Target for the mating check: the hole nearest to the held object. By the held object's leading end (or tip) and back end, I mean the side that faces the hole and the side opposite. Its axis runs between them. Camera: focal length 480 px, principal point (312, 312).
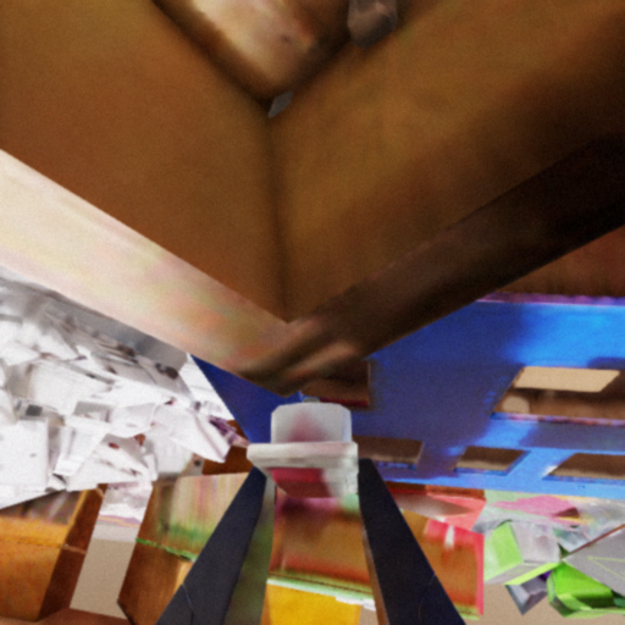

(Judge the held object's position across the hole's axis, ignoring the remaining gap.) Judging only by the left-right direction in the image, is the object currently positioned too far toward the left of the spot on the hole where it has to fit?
Yes

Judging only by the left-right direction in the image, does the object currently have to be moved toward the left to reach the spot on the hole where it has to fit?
No

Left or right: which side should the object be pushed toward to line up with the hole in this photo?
right

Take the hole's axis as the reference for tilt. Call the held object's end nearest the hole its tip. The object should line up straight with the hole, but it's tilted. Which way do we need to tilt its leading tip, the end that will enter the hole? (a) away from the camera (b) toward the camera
a

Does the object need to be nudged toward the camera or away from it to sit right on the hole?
Toward it

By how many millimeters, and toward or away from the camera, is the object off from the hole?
4.3 mm away from the camera.

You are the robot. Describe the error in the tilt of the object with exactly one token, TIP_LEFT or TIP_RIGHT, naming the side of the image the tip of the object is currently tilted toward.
TIP_LEFT

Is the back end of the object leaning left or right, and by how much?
Right, 7°

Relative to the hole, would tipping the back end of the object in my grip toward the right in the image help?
No
